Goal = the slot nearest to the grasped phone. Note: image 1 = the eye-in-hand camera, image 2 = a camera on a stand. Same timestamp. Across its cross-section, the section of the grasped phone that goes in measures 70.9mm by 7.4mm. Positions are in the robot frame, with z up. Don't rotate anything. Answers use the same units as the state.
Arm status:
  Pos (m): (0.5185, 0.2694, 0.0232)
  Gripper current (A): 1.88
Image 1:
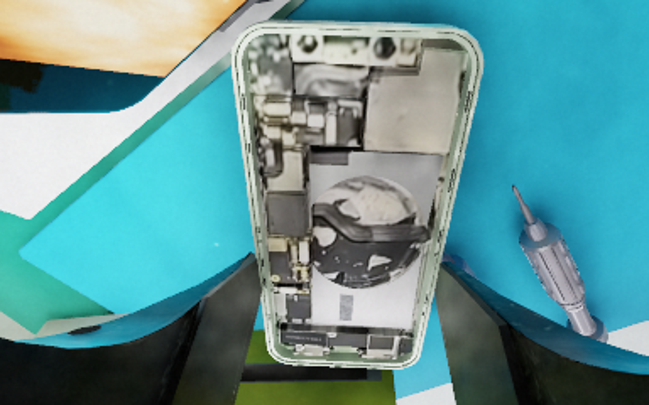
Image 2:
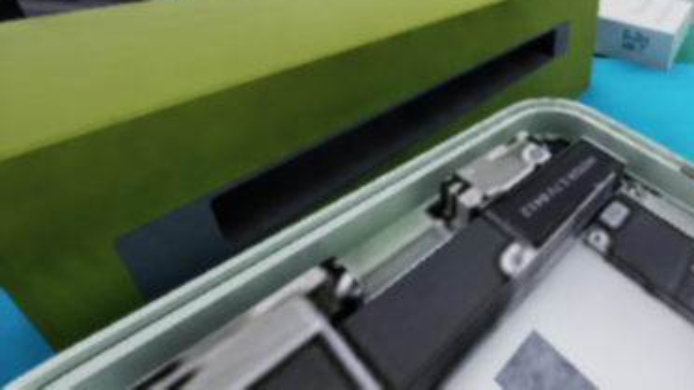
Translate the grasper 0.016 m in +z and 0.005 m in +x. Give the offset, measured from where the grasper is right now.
(0.0050, 0.0000, 0.0160)
